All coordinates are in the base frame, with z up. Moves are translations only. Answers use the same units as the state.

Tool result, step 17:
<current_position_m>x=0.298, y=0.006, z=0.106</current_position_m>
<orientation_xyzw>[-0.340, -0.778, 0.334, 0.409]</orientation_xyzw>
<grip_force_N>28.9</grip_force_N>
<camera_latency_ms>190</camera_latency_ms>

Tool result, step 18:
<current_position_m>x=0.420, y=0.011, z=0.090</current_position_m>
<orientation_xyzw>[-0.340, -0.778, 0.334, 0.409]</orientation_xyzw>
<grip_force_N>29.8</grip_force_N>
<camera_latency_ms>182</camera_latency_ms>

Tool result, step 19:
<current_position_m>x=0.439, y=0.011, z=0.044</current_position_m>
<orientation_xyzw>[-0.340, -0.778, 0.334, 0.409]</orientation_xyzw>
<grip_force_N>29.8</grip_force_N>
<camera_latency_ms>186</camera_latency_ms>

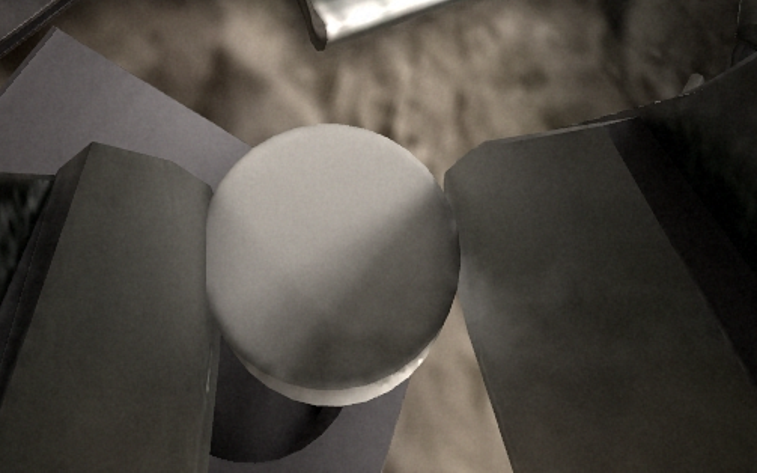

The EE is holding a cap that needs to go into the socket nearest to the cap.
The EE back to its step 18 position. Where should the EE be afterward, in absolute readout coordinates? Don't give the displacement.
x=0.420, y=0.011, z=0.090
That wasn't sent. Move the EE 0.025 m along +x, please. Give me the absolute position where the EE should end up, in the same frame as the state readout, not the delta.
x=0.464, y=0.011, z=0.044
